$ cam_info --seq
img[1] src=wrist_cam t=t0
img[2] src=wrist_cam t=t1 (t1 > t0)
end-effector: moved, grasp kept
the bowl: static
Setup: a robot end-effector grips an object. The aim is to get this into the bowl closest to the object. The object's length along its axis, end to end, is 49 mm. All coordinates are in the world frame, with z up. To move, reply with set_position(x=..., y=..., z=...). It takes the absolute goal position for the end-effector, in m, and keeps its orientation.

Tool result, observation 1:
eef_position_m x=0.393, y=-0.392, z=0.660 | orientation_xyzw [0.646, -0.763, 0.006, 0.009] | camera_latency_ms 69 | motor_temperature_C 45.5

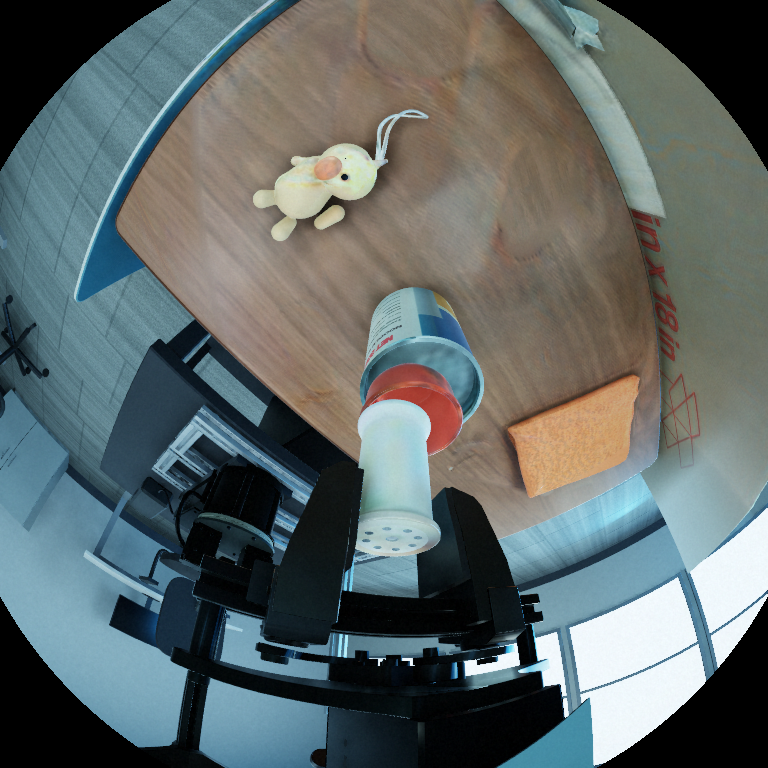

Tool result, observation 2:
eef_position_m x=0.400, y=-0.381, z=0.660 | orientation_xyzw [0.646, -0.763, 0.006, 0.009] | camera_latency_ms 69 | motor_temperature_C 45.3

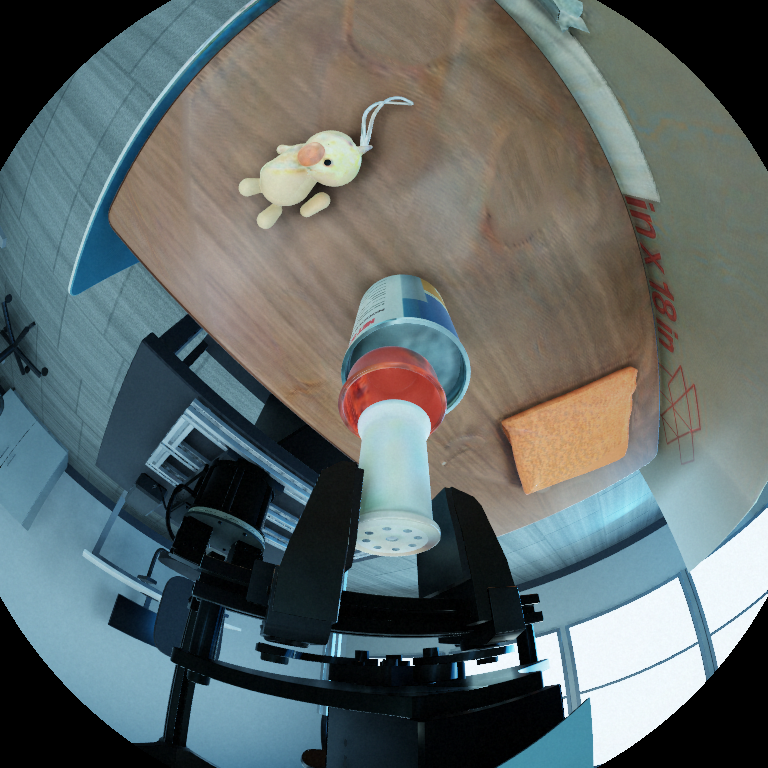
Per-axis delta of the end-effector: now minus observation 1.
x=0.007, y=0.011, z=0.000
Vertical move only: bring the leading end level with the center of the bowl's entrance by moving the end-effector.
set_position(x=0.400, y=-0.381, z=0.650)
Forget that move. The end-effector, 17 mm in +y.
set_position(x=0.400, y=-0.364, z=0.660)
